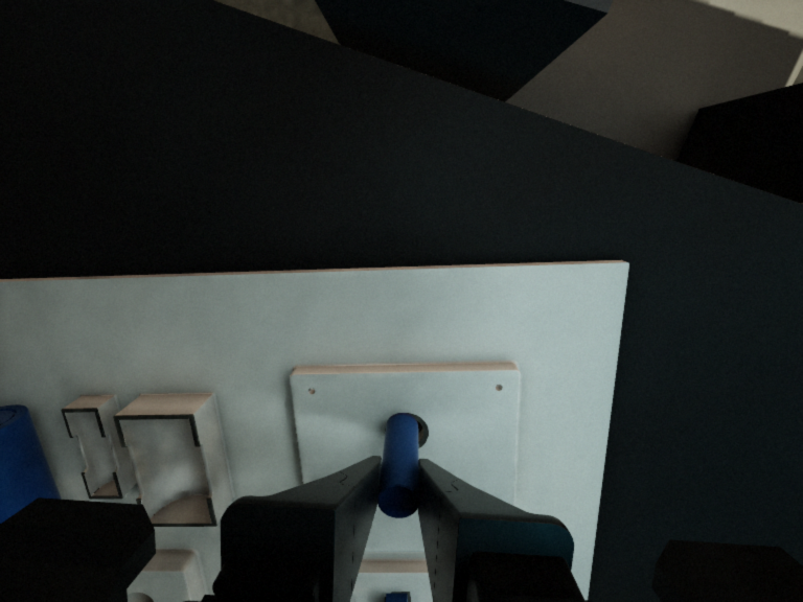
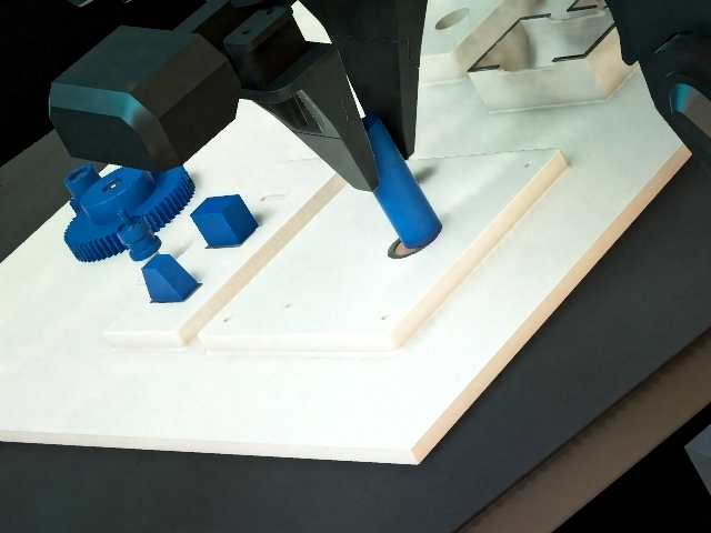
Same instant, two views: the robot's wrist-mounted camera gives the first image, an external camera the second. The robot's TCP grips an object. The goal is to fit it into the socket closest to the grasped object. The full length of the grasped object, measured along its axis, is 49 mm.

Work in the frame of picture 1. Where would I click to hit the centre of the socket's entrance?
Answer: [406, 432]
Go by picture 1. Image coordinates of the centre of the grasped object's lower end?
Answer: [402, 426]
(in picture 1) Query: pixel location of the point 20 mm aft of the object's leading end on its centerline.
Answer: [400, 452]
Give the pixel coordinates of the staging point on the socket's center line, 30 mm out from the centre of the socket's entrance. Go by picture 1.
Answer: [405, 474]
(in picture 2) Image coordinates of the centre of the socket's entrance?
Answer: [414, 240]
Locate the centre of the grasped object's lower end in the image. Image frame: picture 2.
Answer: [423, 236]
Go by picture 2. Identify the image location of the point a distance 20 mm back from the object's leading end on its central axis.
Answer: [398, 192]
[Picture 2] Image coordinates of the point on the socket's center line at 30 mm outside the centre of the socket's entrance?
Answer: [375, 174]
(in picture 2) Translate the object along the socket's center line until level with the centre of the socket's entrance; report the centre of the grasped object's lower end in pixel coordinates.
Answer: [424, 237]
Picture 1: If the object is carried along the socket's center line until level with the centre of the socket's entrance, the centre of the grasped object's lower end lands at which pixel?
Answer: [402, 425]
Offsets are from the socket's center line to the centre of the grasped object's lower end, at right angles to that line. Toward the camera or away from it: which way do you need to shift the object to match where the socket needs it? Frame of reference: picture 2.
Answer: Away
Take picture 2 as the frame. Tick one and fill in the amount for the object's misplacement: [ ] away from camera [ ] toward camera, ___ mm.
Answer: Toward camera, 1.7 mm
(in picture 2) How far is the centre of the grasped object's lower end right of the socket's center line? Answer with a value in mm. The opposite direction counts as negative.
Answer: 3.9
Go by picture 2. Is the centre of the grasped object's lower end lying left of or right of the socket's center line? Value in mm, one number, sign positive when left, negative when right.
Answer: -3.9
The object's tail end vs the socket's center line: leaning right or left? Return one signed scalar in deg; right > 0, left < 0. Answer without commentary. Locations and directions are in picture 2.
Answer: 0
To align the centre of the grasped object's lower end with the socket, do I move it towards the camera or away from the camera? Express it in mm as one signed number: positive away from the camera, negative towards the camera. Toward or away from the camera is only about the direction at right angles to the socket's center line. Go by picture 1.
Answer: 3.5
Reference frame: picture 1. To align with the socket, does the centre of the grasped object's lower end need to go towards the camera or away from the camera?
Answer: Away
